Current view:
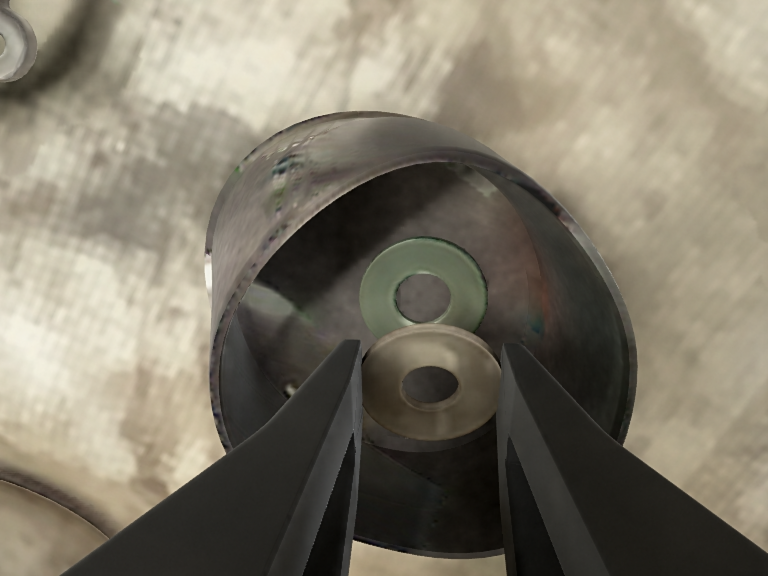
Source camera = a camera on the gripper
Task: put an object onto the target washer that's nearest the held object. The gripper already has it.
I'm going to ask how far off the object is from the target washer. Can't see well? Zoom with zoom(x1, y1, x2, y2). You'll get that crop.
zoom(200, 160, 540, 500)
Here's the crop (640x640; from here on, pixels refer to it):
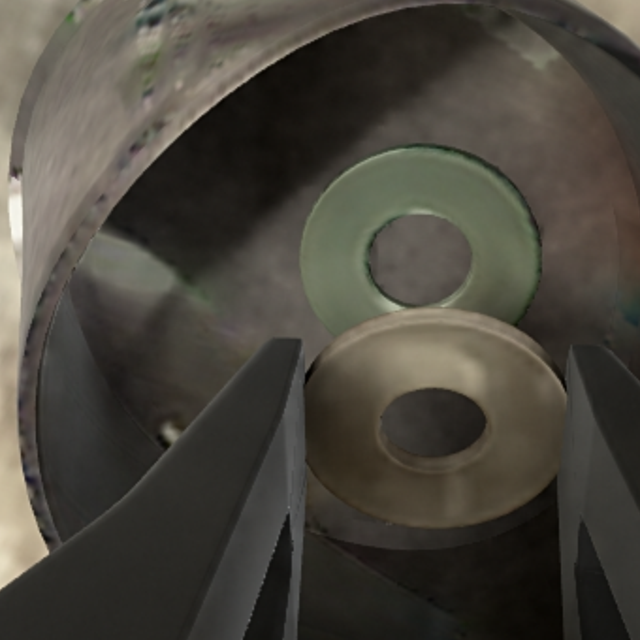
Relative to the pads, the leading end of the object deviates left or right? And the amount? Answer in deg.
0 deg
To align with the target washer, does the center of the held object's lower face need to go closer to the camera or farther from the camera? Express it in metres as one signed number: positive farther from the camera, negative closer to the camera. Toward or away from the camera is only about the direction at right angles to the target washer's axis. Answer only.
-0.0002
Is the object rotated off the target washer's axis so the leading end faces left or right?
right
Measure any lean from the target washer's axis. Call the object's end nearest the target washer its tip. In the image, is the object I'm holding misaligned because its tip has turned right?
Yes
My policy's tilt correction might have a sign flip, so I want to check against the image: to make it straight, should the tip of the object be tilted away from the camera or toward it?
The tip should be tilted away from the camera.
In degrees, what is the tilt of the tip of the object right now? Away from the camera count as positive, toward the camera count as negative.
-12°
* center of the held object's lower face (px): (433, 415)
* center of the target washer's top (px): (420, 262)
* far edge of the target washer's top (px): (426, 371)
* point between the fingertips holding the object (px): (434, 398)
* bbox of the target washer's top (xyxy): [299, 146, 542, 371]
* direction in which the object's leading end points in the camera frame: [0.05, -0.56, 0.83]
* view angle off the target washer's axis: 23 deg
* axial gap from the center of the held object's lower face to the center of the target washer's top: 0.0333 m
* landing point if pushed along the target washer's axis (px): (424, 264)
